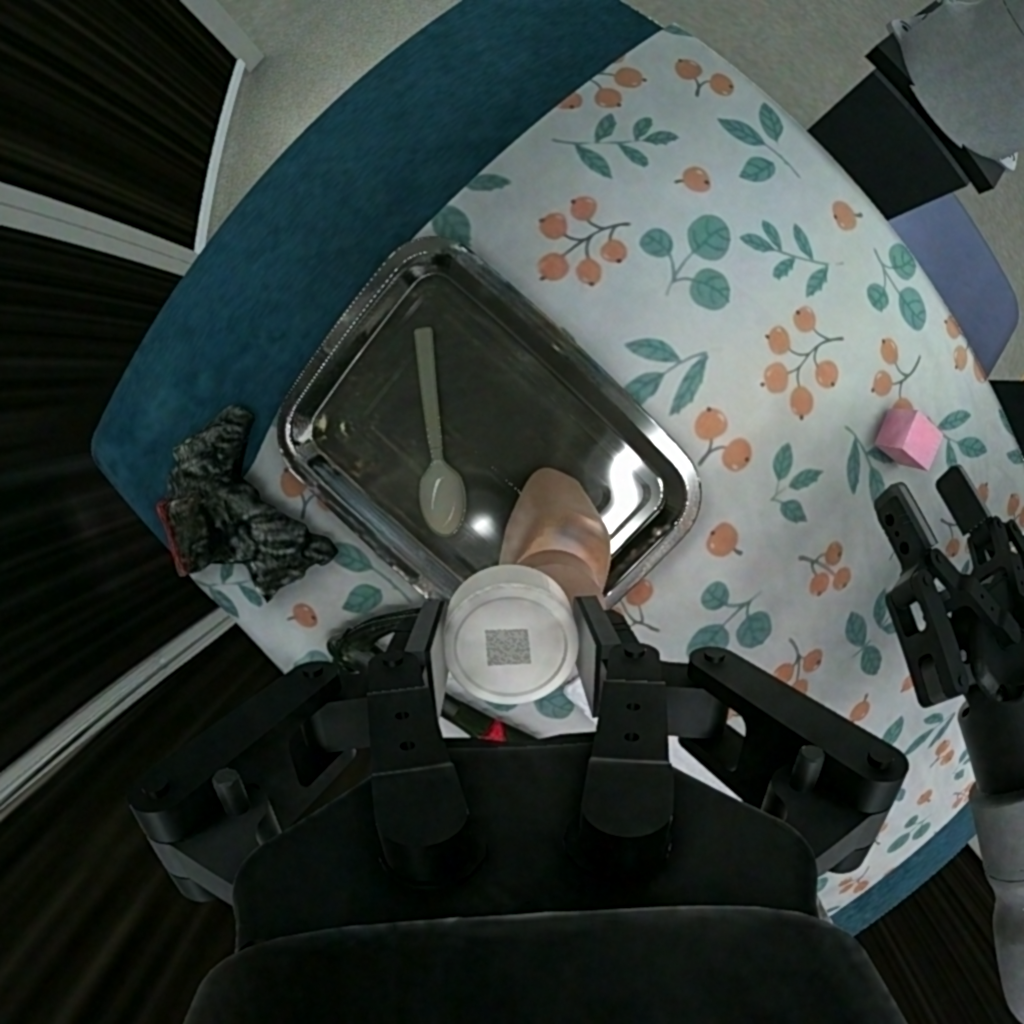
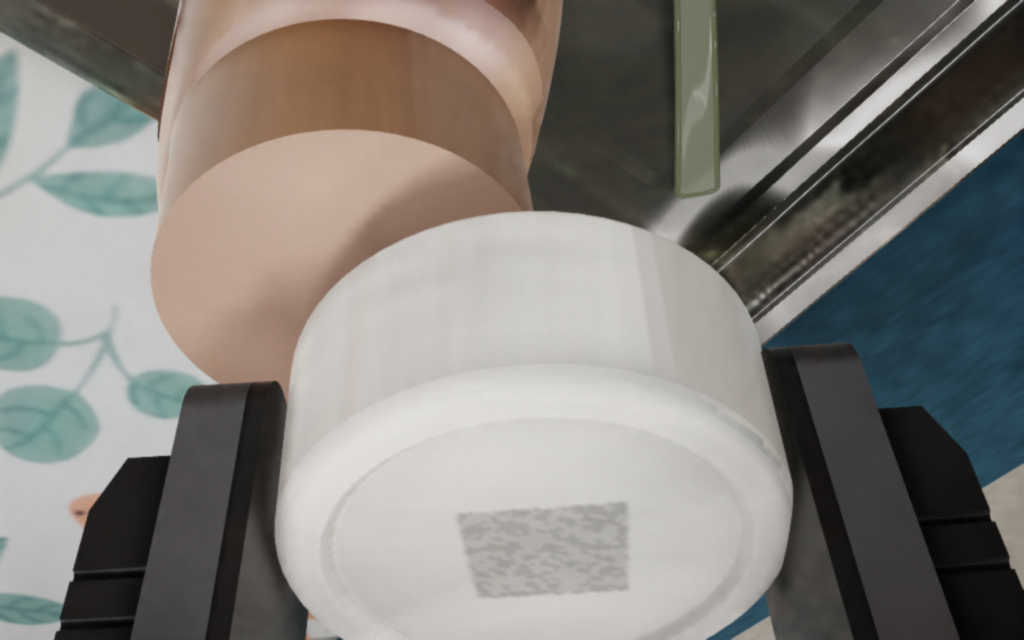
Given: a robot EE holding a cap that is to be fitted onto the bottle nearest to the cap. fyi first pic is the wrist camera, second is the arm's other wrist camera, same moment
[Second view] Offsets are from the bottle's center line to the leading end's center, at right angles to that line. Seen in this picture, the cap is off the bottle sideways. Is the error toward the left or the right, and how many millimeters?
Toward the right, 15.4 mm
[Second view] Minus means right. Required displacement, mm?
15.4 mm
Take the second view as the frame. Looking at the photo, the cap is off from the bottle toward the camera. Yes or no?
No
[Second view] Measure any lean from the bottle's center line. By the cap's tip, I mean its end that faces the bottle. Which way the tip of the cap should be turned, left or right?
It should be turned to the left.
